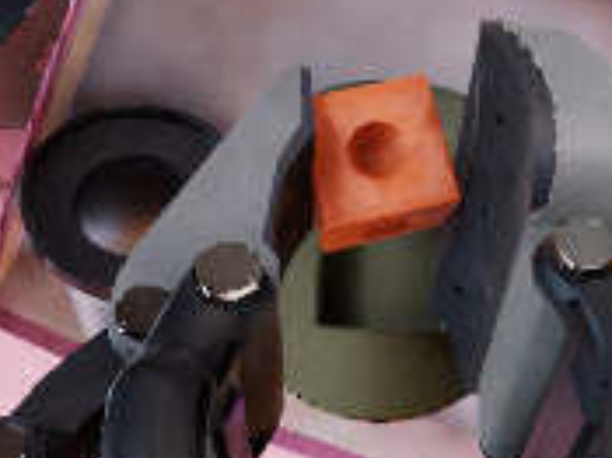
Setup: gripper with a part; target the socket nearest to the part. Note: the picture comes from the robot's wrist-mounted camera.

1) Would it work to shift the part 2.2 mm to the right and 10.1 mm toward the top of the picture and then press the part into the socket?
No. That move goes the wrong way. Swing the part's tail end 6 deg to the left, pivoting on its leading end. Twist it 17 deg clockwise, as seen from its tail end. Shift the part 2.2 mm to the right and 10.1 mm toward the bottom of the picture. Then guide it straight in.
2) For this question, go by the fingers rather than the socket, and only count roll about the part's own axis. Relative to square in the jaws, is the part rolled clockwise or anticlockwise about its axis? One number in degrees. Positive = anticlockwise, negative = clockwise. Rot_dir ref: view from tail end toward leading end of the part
15
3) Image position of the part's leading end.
(367, 181)
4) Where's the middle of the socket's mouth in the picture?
(381, 265)
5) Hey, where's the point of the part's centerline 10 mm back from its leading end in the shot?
(372, 166)
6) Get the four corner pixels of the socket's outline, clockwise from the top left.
(320, 199), (447, 205), (444, 331), (312, 326)
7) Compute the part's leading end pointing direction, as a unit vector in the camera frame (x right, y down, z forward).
[-0.10, 0.35, 0.93]
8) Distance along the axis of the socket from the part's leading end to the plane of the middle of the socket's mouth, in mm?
Unclear from nearly end-on: about 10 to 28 mm. A look from the side would settle it.
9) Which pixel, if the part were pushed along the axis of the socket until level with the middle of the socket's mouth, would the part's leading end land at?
(369, 211)
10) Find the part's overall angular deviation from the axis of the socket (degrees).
6
